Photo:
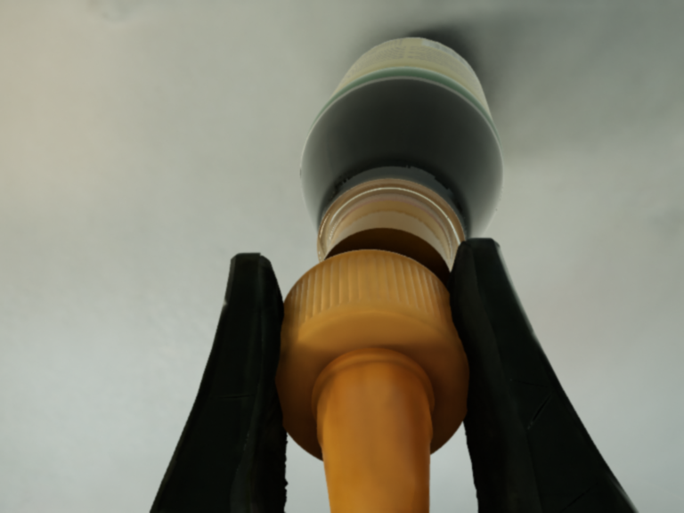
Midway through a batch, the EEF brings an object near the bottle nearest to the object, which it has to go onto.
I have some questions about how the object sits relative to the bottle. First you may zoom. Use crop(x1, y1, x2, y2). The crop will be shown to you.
crop(150, 93, 570, 513)
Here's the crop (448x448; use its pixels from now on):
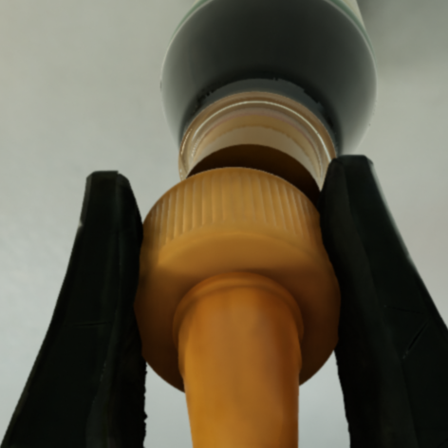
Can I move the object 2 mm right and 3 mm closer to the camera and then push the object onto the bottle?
Not yet. Tilt the object's rear end 7° left, pivoting on its leading end. Then make that move, and guide it straight on.
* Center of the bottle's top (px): (250, 211)
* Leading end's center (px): (232, 252)
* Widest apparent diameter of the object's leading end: 189 px
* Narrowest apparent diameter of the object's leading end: 163 px
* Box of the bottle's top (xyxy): [178, 143, 324, 273]
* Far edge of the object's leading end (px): (220, 329)
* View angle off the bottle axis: 28°
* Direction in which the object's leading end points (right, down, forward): [0.00, -0.42, 0.91]
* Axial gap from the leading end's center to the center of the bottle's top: 10 mm
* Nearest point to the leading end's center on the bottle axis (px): (246, 240)
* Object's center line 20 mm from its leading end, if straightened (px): (219, 326)
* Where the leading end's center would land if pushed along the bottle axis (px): (237, 223)
